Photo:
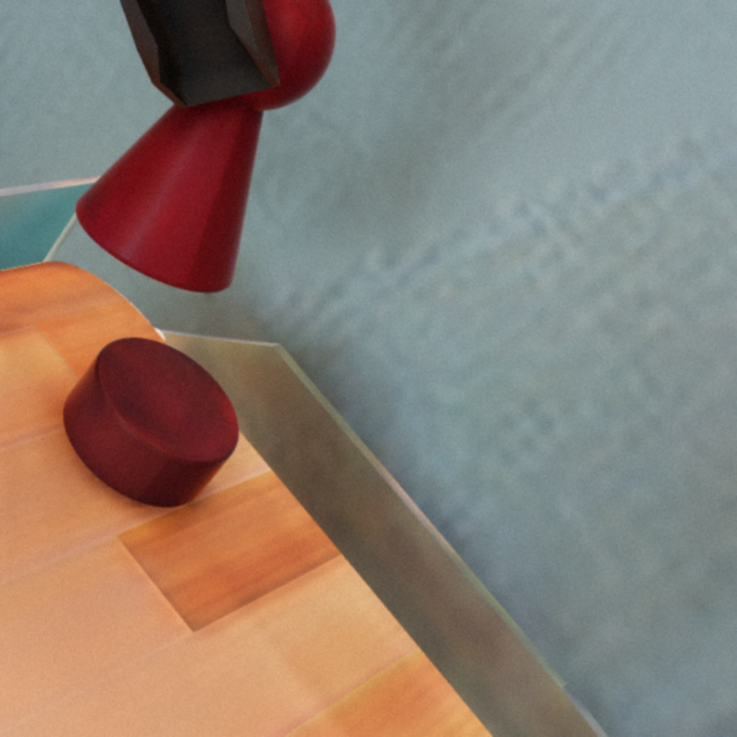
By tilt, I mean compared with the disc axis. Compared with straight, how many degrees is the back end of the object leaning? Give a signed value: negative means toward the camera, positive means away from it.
+10.0°
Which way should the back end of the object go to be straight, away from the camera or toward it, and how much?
Toward the camera, 10.0 degrees.
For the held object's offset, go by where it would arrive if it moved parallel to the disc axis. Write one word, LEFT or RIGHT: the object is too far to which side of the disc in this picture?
LEFT
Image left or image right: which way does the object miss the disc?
Image left
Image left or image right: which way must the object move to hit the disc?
Image right
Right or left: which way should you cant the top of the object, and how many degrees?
Right, 8.9 degrees
